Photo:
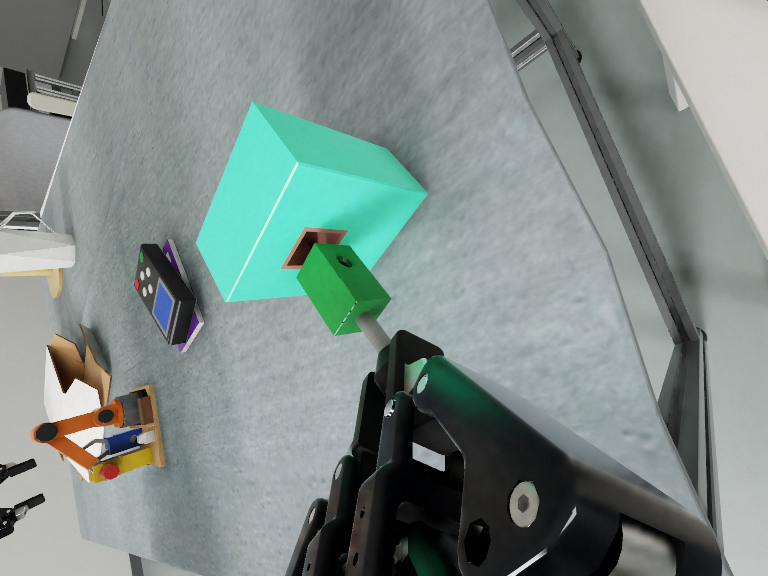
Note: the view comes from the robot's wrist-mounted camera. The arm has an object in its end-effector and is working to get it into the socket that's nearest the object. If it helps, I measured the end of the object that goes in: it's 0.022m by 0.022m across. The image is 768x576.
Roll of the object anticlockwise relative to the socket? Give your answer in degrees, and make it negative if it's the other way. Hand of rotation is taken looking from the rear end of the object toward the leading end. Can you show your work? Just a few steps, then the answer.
Across its leading end, its midline runs from (313, 277) to (332, 243)
Matched to the socket, that would run from (313, 277) to (332, 243)
So it's rolled about 0°
Final answer: 0

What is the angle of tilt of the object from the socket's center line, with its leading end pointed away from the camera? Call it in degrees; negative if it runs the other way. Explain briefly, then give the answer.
If it were straight, the object would be seen about 58° from end-on
It's seen about 53° from end-on
Its rear end leans 58 - 53 = 5° nearer to the camera, so its leading end points further from the camera
Final answer: 5
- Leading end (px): (323, 261)
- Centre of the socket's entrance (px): (314, 249)
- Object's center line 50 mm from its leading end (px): (377, 337)
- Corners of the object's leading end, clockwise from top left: (314, 242), (349, 245), (330, 277), (295, 277)
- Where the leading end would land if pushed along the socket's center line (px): (314, 249)
